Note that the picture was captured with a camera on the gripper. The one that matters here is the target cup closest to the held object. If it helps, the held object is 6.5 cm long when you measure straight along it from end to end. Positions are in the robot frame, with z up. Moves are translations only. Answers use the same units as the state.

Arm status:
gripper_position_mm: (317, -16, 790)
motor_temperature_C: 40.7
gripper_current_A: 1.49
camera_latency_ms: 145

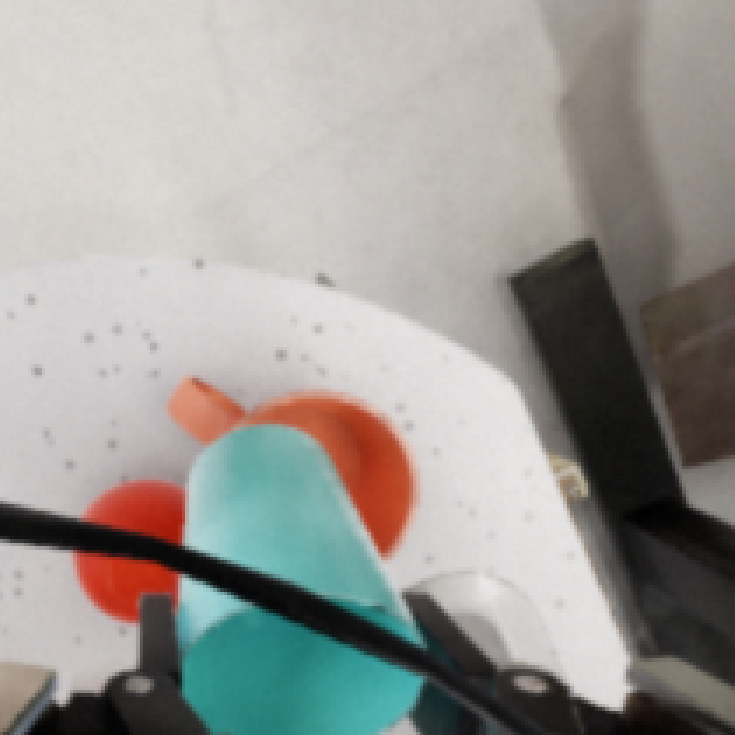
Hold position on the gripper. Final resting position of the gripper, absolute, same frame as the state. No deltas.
(317, -16, 790)

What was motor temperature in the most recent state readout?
40.7 C
